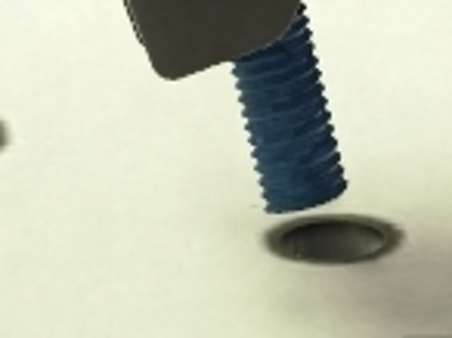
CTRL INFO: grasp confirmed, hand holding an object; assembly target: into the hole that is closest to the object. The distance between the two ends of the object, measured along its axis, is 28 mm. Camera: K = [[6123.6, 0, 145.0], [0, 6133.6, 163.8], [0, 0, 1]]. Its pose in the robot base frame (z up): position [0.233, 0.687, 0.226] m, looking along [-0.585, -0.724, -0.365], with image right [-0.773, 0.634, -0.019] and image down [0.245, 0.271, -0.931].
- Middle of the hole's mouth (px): [333, 239]
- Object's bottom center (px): [307, 200]
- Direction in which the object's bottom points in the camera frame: [0.22, 0.95, 0.20]
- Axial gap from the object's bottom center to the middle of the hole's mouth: 4 mm
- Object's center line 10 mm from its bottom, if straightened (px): [306, 97]
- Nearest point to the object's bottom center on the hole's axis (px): [332, 197]
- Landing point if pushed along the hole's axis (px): [307, 242]
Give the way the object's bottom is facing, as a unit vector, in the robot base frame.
[-0.06, 0.25, -0.97]
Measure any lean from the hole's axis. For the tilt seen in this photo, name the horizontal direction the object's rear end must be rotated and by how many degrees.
Right, 12°
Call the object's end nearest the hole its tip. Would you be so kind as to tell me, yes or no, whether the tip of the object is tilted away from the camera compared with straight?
No
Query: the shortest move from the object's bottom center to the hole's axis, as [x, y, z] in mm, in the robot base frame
[-2.3, 0.9, 0.0]
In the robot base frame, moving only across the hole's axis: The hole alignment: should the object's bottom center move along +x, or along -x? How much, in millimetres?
-x, 2 mm
